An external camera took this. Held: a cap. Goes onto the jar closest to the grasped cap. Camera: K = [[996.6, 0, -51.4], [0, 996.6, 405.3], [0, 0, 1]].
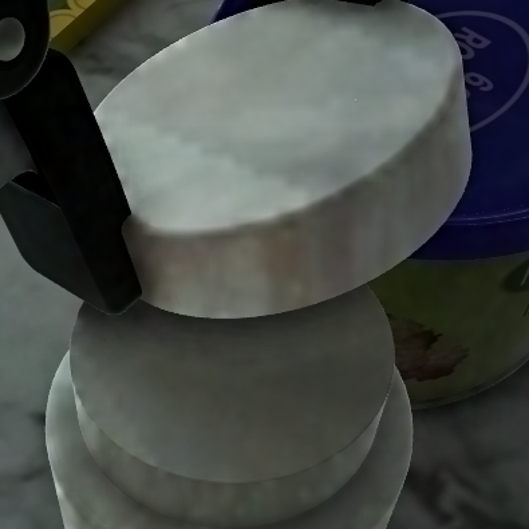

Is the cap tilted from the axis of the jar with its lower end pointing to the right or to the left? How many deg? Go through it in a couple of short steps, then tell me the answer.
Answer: Lower end at (273, 189)
10 mm back along its center line: (257, 128)
If it were straight, that would be at (279, 133)
The difference has a component of 22.8 px to the left
At about 8.36 px/mm, that's 22.8 / 8.36 = 2.7 mm
Its top leans asin(2.7 / 10) = 16° that way, so its lower end points to the right
Final answer: Right, 16 degrees
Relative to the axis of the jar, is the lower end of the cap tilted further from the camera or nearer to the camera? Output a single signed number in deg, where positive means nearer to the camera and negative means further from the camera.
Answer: 8
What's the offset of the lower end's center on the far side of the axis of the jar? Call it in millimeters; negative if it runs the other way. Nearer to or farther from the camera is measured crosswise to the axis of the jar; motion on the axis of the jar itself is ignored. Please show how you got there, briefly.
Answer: Lower end at (273, 189), jar at (226, 344)
Gap along the axis ≈ 7.5 mm
Pushed straight on, it lands at (269, 228)
Its miss has a component of 117.7 px further from the camera
Scale that way ≈ 5.87 px/mm
Offset = 117.7 / 5.87 = 20.1 mm
Final answer: 20.1
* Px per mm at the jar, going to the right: 8.0
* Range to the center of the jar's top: 13.5 cm
